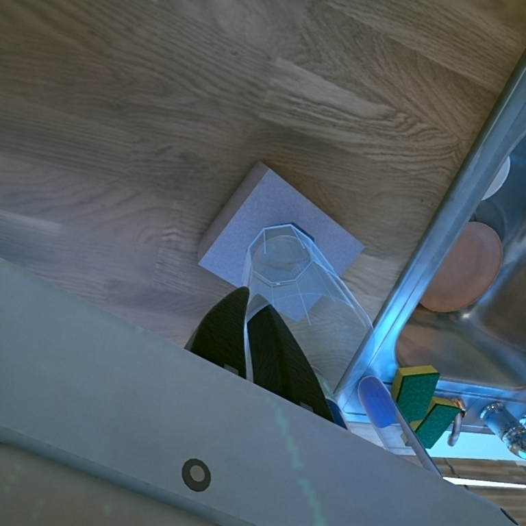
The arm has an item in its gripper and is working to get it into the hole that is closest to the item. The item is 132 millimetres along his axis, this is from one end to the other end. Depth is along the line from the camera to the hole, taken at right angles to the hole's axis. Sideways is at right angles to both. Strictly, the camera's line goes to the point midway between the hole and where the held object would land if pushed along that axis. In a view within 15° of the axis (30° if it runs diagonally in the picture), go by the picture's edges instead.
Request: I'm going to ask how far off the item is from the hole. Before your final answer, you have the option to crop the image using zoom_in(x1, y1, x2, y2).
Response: zoom_in(200, 170, 420, 390)
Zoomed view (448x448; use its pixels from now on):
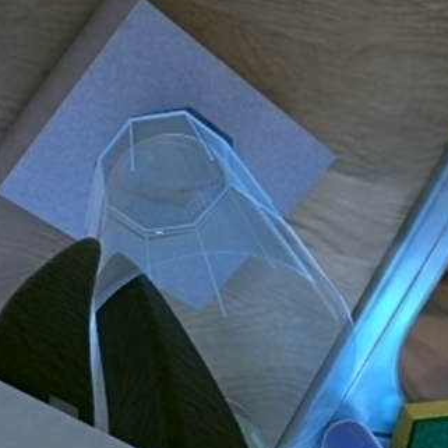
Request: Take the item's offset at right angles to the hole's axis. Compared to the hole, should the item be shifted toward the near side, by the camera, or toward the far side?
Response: Toward the far side, 4.6 mm.
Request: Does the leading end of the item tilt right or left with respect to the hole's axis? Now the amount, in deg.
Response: right, 7°
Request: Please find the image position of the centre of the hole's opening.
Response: (167, 176)
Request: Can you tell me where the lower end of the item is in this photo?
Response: (164, 173)
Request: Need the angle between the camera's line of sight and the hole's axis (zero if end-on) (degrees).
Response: 28°
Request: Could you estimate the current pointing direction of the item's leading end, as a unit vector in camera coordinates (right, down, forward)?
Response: [-0.05, -0.43, 0.90]
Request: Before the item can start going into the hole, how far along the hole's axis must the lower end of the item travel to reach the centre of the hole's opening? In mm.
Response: 4.1 mm
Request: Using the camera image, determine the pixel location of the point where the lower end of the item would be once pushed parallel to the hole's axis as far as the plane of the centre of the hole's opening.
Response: (161, 169)
